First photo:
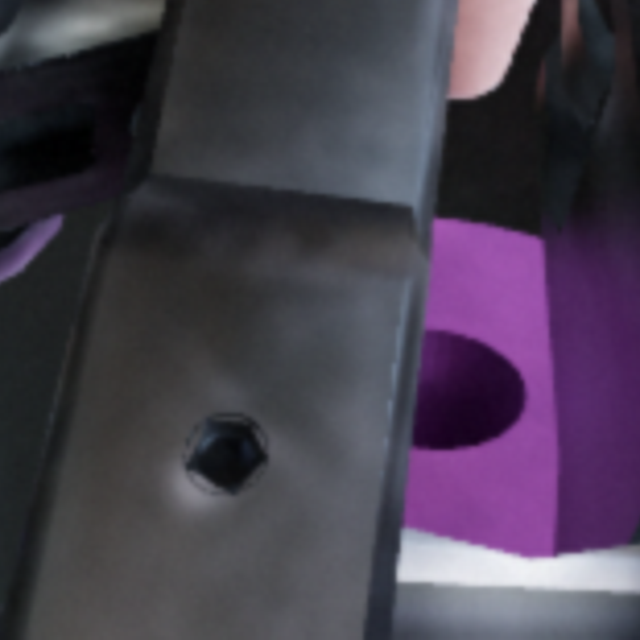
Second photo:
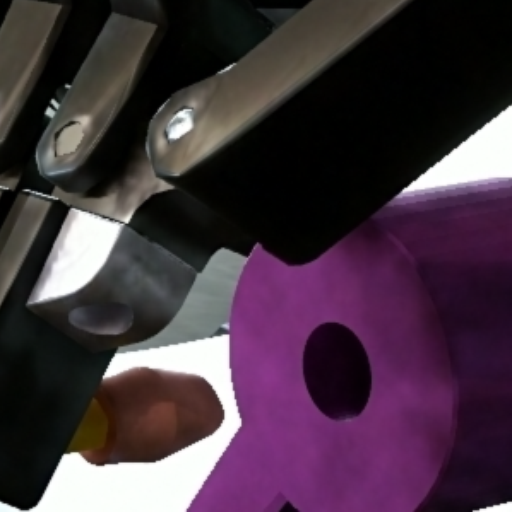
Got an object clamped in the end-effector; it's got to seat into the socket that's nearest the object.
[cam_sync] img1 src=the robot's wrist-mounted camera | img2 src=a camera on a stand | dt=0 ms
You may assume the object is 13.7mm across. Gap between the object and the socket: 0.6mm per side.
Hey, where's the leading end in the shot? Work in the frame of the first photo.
(442, 84)
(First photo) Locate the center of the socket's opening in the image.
(429, 386)
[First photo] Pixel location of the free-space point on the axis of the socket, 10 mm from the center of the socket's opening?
(443, 270)
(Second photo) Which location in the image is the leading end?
(214, 402)
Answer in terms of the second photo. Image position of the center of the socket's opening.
(336, 371)
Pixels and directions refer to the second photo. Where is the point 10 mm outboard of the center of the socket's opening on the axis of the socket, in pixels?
(285, 382)
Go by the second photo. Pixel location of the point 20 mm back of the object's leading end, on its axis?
(103, 421)
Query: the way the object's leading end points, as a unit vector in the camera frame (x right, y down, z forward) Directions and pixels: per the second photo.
[0.74, -0.10, 0.66]
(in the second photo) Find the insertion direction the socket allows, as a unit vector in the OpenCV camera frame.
[0.74, -0.12, 0.66]
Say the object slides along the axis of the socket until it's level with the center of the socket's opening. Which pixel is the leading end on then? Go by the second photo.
(344, 375)
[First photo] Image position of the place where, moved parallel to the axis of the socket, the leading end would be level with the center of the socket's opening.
(408, 383)
